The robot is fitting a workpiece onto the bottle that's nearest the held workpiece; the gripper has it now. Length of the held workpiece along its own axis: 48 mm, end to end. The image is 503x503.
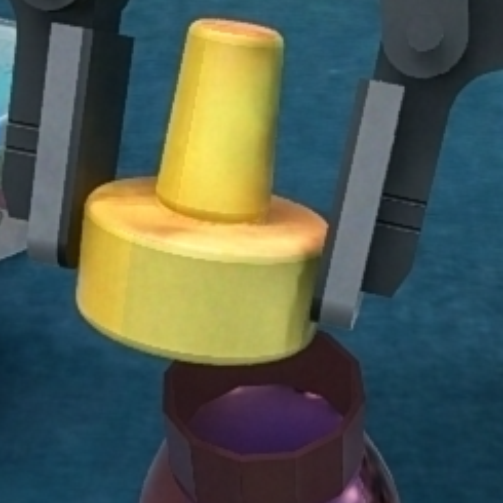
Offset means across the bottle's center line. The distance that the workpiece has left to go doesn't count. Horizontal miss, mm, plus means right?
-10.5 mm
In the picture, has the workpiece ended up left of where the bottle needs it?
Yes
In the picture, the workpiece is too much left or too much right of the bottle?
Too much left
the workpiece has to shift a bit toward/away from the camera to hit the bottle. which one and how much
toward, 7.3 mm
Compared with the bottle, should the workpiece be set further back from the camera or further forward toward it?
Further forward
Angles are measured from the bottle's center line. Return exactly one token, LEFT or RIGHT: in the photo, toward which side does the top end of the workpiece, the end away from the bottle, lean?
RIGHT
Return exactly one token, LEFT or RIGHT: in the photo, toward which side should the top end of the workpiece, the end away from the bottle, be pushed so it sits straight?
LEFT
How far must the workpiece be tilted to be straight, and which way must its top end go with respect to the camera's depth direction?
19 degrees, top end toward the camera
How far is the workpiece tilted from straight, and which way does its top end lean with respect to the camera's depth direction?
19 degrees, top end away from the camera
